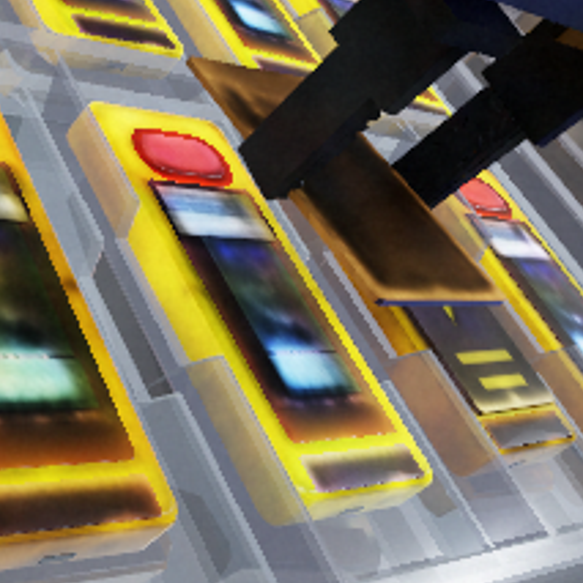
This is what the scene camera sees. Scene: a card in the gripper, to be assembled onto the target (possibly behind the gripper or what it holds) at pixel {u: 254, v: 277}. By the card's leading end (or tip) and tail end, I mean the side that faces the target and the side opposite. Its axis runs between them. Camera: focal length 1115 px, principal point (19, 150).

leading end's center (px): (337, 178)
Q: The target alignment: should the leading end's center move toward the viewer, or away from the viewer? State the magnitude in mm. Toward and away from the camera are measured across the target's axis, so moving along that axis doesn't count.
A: toward, 2 mm
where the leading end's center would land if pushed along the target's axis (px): (247, 264)
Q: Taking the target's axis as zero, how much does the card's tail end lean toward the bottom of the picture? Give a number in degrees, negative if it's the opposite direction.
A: -6
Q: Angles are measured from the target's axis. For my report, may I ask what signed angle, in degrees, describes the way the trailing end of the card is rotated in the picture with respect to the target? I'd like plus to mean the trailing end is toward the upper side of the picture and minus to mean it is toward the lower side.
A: +6°
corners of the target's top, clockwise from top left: (86, 96), (217, 119), (442, 480), (306, 502)
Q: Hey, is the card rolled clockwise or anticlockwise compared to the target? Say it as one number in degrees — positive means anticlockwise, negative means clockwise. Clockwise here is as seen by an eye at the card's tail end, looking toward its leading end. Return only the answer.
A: -1
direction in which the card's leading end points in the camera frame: [-0.46, 0.73, 0.50]
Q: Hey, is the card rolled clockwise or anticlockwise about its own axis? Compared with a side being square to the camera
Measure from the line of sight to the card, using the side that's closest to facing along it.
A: clockwise
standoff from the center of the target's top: 38 mm
